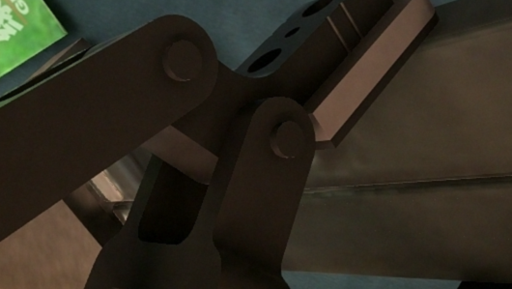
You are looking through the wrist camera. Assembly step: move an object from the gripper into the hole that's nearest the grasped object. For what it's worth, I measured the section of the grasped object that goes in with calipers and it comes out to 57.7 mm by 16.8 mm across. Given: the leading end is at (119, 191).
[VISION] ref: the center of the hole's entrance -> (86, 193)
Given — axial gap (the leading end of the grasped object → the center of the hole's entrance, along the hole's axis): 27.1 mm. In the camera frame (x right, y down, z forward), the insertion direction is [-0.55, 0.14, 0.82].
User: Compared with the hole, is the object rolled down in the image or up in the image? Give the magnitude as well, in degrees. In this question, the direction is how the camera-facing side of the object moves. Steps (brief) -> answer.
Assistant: Across its leading end, its midline runs from (70, 128) to (165, 250)
Matched to the hole, that would run from (71, 128) to (165, 250)
So it's rolled about 0°
=> 0°
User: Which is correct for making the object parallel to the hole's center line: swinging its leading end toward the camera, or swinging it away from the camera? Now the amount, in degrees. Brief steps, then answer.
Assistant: If it were straight, the object would be seen about 27° from end-on
It's seen about 30° from end-on
Its rear end leans 30 - 27 = 3° away from the camera, so its leading end points toward the camera
=> away, 3°
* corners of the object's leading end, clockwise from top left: (55, 142), (85, 115), (178, 235), (153, 265)
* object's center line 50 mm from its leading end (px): (206, 183)
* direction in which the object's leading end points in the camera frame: [-0.60, 0.13, 0.79]
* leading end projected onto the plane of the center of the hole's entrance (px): (87, 194)
